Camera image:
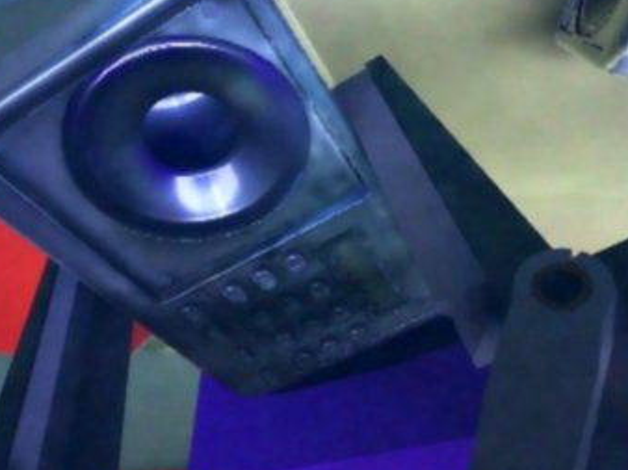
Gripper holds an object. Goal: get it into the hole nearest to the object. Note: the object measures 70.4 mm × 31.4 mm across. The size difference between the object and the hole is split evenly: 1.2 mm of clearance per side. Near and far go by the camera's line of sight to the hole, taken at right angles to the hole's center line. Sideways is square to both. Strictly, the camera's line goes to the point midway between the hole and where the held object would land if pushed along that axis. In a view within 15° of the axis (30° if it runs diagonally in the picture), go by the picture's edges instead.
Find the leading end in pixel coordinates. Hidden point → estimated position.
(337, 320)
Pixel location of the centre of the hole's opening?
(342, 328)
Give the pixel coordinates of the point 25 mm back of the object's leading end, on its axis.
(296, 275)
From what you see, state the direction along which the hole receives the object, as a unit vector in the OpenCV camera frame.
[0.52, 0.64, 0.57]
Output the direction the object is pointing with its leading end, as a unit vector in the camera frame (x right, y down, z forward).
[0.51, 0.65, 0.56]
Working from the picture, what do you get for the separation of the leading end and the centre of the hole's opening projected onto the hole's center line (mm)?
15
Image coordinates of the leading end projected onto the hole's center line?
(321, 305)
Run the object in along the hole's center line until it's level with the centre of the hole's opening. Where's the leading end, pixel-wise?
(358, 343)
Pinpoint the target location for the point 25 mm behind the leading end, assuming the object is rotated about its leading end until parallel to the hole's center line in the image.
(295, 277)
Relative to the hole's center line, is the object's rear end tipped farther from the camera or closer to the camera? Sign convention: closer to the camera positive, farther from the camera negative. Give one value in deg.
0
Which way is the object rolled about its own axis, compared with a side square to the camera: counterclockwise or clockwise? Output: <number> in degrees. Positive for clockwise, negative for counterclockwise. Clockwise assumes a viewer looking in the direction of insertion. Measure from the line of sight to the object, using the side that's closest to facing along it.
+22
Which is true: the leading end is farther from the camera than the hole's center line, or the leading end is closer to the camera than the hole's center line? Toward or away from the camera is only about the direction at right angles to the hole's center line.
Closer
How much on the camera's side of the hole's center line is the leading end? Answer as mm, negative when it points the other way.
+8
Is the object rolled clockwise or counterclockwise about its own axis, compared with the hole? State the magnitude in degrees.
11° counterclockwise
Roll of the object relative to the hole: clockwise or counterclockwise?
Counterclockwise
